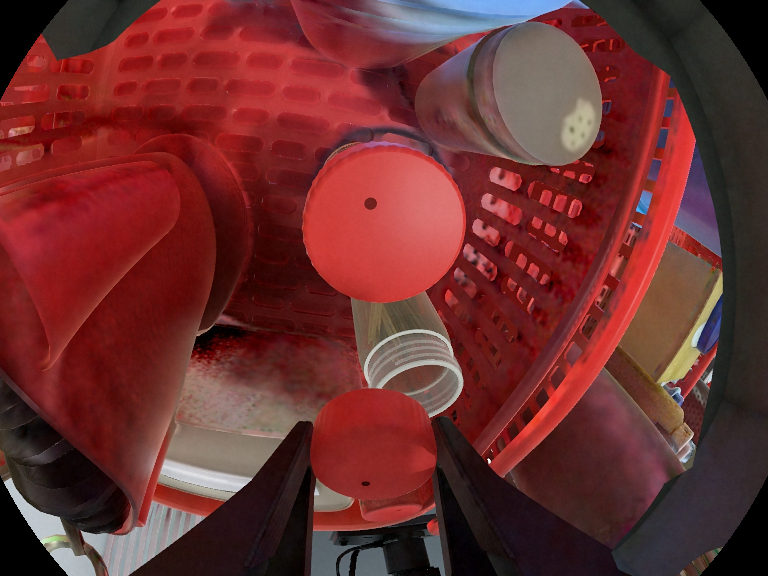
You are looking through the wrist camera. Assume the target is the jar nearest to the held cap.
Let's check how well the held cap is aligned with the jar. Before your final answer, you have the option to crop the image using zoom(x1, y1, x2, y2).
zoom(220, 280, 500, 560)
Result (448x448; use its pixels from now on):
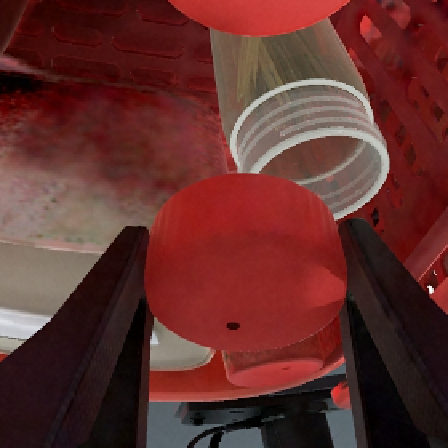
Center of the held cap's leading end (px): [244, 246]
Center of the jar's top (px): [319, 184]
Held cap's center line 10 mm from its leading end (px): [245, 278]
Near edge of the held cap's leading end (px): [223, 173]
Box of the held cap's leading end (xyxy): [149, 172, 338, 302]
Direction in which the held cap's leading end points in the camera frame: [-0.05, -0.28, 0.96]
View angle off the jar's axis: 53 deg
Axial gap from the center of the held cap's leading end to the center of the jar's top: 7.9 mm
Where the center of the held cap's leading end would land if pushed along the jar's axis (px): [240, 219]
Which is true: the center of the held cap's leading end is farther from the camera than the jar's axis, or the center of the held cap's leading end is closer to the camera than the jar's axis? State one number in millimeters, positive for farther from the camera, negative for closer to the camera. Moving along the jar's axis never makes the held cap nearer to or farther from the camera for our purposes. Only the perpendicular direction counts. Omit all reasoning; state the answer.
6.2
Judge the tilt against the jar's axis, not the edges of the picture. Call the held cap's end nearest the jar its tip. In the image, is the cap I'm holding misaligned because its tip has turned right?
Yes
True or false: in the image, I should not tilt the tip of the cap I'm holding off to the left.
False
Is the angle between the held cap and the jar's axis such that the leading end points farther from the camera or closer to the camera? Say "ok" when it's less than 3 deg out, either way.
Farther
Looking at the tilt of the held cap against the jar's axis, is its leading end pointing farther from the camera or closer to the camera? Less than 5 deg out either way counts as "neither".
Farther
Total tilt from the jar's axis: 14 deg
